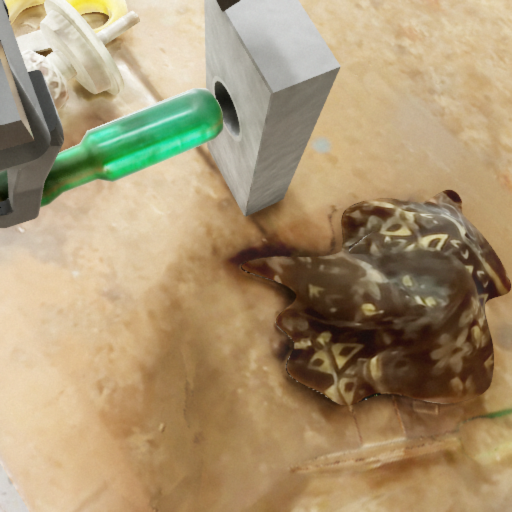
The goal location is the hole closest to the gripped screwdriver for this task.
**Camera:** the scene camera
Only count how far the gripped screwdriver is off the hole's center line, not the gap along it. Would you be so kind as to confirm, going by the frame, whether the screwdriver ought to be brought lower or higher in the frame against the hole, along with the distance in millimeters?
Lower, 2.0 mm
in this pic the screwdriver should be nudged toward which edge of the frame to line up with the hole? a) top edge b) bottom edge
b
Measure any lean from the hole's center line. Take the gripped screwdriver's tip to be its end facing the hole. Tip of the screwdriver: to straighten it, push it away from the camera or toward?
Toward
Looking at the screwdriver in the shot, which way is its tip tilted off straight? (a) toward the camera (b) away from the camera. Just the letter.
b
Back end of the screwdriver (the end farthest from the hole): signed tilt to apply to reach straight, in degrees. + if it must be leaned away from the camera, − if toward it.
2°
